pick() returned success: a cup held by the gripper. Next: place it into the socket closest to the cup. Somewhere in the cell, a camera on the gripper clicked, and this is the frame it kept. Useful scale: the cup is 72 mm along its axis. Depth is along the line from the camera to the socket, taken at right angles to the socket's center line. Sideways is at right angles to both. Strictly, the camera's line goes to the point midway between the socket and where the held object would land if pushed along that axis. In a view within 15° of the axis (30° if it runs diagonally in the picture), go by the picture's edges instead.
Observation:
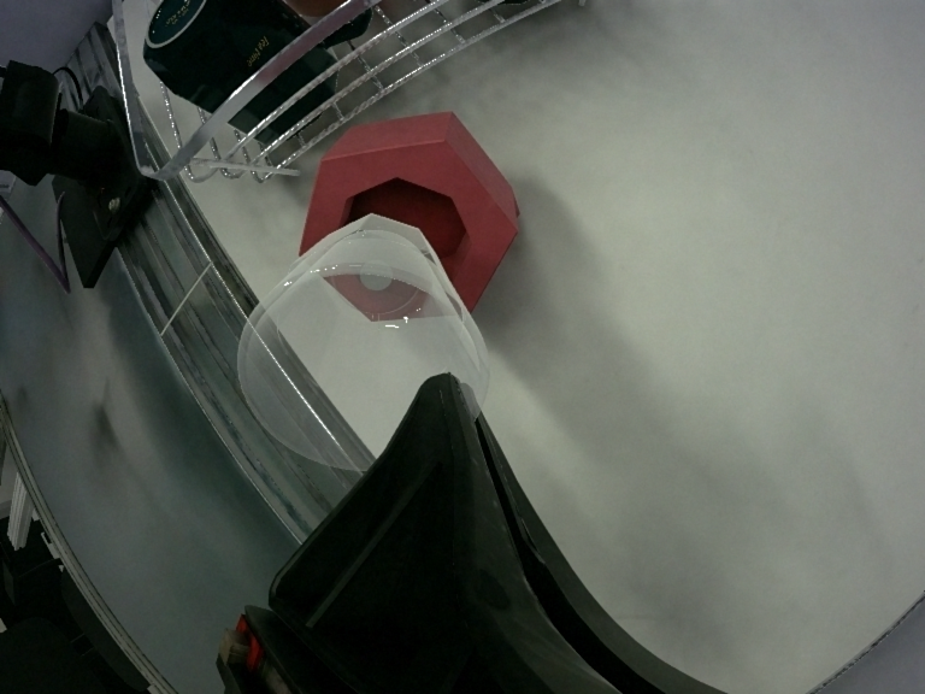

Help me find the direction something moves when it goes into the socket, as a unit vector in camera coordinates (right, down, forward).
[0.04, -0.70, 0.72]

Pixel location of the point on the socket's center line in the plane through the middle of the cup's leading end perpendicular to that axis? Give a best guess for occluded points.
(397, 256)

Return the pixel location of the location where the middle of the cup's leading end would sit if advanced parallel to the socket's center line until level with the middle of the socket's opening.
(381, 257)

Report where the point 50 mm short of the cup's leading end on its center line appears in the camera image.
(366, 340)

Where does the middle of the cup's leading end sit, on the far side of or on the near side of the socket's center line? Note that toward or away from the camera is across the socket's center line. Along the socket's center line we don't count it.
far side

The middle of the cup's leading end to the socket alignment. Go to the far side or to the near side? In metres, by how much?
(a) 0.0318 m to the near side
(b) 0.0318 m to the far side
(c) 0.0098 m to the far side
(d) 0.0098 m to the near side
d

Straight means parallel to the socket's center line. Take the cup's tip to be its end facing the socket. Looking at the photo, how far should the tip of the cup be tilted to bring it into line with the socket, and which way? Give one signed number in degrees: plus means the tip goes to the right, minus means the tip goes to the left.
4.2°

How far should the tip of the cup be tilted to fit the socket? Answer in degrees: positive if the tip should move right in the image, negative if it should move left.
+4.2°

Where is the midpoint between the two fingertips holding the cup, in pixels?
(469, 383)

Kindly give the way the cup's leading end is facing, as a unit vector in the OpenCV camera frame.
[-0.11, -0.54, 0.83]

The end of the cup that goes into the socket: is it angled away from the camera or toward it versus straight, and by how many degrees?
Away from the camera, 13.5°

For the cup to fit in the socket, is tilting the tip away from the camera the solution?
No

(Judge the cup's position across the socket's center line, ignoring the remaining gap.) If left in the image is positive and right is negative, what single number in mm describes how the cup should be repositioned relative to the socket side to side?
-5.8 mm

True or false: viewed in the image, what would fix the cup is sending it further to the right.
True

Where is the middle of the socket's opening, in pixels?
(401, 242)

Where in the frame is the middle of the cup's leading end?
(376, 272)
